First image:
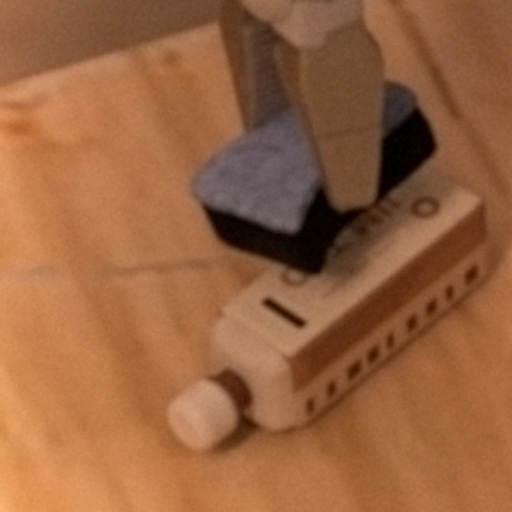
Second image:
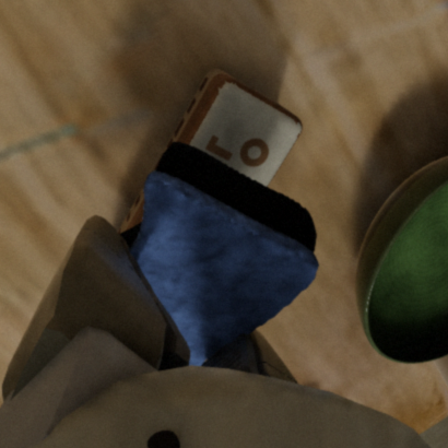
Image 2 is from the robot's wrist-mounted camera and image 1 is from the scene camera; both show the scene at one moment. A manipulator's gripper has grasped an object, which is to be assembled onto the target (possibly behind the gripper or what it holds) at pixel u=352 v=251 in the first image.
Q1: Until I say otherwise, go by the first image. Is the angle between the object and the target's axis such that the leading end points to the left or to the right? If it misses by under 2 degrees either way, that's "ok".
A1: Right
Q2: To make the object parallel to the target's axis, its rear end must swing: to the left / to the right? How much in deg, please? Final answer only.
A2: Right, 16 degrees
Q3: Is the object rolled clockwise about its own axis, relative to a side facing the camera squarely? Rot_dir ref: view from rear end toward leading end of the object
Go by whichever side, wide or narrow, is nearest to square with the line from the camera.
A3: No
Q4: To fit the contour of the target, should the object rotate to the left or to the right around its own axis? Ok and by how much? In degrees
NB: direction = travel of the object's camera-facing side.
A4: Left, 1 degree
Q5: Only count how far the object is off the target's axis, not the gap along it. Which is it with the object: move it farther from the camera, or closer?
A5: Move it closer to the camera, 3.7 mm.
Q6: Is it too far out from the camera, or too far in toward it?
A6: Too far out from the camera, 3.7 mm.
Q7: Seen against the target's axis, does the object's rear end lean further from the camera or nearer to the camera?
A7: Further
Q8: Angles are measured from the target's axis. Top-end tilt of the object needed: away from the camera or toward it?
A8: The top end needs tilting 3° toward the camera.
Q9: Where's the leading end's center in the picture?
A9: (328, 194)
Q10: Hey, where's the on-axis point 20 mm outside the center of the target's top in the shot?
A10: (349, 224)
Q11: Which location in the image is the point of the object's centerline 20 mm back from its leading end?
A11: (315, 168)
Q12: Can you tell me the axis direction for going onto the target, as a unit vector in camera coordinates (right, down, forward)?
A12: [0.03, 0.69, 0.72]
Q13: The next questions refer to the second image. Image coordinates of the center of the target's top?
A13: (199, 217)
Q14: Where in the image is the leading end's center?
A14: (186, 253)
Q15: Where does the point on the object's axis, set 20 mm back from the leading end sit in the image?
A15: (176, 277)
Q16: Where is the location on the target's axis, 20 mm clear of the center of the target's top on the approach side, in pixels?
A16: (202, 233)
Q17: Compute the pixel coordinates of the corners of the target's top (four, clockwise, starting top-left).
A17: (227, 84), (303, 128), (175, 319), (105, 291)
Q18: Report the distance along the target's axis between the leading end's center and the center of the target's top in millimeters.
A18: 40.4 mm
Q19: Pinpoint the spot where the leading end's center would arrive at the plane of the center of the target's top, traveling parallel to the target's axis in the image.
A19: (181, 216)
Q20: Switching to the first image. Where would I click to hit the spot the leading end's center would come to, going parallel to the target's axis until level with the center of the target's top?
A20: (334, 247)
